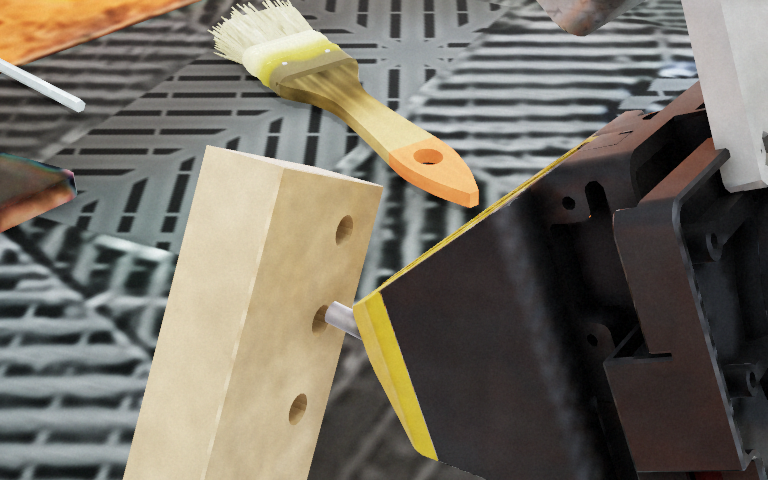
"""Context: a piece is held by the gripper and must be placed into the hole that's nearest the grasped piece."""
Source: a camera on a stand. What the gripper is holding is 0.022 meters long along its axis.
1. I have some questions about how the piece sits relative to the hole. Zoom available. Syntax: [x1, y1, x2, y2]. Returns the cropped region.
[280, 250, 380, 350]
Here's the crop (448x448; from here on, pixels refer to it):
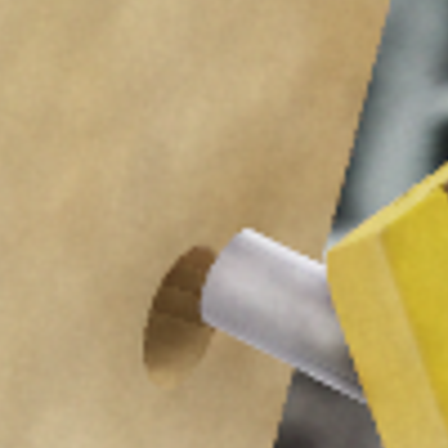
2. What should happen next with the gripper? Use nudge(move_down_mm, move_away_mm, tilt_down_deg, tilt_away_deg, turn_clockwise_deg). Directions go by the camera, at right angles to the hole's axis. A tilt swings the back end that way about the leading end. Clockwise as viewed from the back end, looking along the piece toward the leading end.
nudge(2.7, 5.2, -7, -4, 0)
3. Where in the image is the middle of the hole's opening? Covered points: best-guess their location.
[183, 317]
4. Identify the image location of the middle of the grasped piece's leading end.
[229, 276]
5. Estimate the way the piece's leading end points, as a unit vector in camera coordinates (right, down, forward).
[-0.84, -0.39, 0.38]
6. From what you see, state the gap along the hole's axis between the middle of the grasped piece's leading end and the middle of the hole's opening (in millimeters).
4 mm
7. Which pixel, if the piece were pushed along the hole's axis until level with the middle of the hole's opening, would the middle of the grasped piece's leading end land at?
[156, 252]
